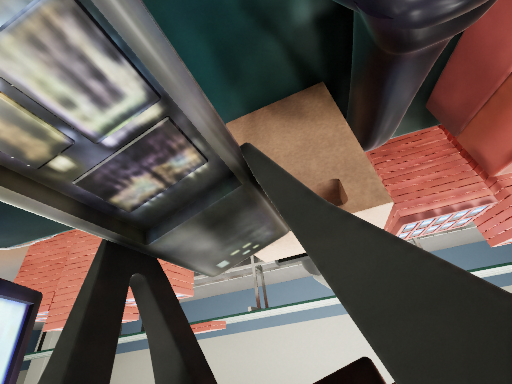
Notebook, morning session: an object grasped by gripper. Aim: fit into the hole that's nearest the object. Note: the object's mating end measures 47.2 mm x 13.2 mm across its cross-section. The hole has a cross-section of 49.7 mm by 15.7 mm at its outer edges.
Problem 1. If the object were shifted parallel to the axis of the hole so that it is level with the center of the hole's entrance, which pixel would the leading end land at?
[252, 247]

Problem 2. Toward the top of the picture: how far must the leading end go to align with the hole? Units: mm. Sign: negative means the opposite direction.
+20.5

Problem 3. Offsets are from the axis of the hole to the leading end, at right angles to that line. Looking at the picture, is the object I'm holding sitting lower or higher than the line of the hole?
lower

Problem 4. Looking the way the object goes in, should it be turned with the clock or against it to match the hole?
With it

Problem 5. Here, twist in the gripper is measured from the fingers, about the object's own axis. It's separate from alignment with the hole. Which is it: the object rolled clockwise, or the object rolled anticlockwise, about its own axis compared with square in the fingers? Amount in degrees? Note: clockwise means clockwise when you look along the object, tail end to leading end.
0°

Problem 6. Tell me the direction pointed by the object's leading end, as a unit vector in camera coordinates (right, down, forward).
[0.39, 0.51, 0.76]

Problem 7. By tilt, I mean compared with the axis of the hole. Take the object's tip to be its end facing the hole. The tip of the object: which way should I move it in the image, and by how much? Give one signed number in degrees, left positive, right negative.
2°

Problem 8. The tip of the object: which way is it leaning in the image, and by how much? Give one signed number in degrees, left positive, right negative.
-2°

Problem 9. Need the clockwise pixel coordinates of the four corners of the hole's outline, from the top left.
[250, 205], [338, 176], [350, 202], [254, 231]

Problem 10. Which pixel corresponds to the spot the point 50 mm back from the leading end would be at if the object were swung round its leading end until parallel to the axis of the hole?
[187, 203]

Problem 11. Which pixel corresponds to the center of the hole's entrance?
[296, 204]

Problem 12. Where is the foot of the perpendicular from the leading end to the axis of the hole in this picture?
[294, 201]

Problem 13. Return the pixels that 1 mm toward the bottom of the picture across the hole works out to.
1.7

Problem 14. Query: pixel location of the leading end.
[249, 245]

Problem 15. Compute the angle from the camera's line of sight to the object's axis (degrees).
32°

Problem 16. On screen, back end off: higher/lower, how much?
Higher, 4°

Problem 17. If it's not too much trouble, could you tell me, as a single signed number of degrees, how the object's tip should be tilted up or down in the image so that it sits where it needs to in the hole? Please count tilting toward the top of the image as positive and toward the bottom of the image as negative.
+4°
